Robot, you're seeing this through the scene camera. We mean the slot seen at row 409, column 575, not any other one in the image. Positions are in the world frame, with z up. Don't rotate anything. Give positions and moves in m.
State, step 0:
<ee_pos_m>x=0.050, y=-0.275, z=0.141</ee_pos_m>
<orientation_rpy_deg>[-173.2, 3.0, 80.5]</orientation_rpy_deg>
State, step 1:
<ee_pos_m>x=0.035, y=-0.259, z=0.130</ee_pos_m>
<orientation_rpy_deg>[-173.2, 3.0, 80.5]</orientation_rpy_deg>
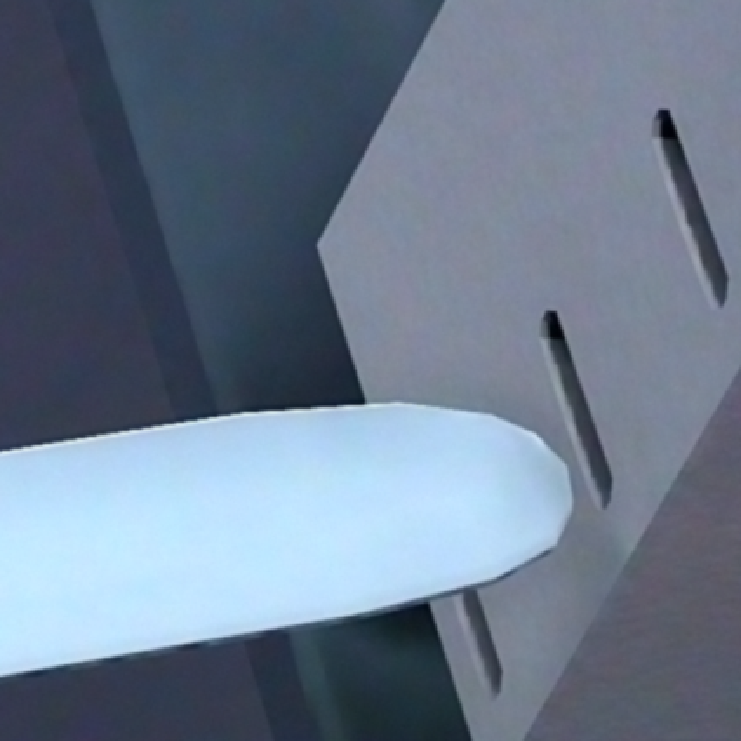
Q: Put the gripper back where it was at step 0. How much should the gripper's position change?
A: x=0.015, y=-0.016, z=0.011
